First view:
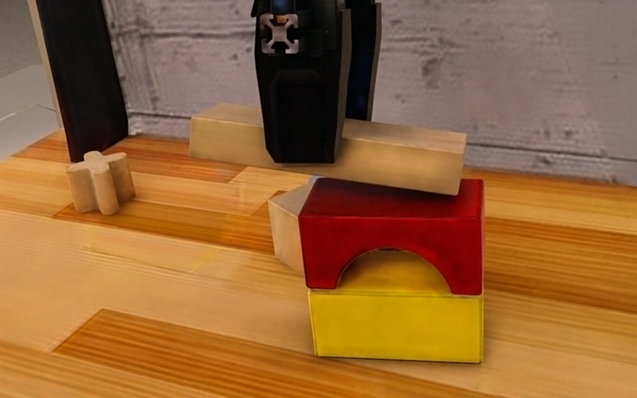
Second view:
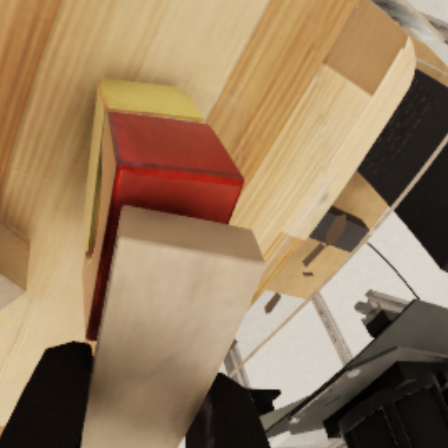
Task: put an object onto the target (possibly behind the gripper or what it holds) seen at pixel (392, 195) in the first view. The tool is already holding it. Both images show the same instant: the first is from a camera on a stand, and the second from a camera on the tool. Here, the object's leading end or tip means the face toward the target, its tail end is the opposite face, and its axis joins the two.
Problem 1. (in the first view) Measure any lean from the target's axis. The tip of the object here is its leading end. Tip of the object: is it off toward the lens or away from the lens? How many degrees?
Toward the lens, 9°
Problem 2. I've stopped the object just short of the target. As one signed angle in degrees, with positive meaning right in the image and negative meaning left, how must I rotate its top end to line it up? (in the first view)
-10°
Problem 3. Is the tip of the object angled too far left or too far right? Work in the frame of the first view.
Too far left
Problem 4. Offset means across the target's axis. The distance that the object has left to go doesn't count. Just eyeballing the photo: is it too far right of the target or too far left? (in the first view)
It's too far left.
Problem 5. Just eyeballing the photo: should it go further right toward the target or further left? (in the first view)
It should go further right.
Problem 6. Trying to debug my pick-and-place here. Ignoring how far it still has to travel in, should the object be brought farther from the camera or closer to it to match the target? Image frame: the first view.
Closer
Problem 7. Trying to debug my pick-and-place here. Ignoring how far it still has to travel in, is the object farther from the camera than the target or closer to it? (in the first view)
Farther
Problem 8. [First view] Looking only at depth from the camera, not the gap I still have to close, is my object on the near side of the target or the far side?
It's on the far side.
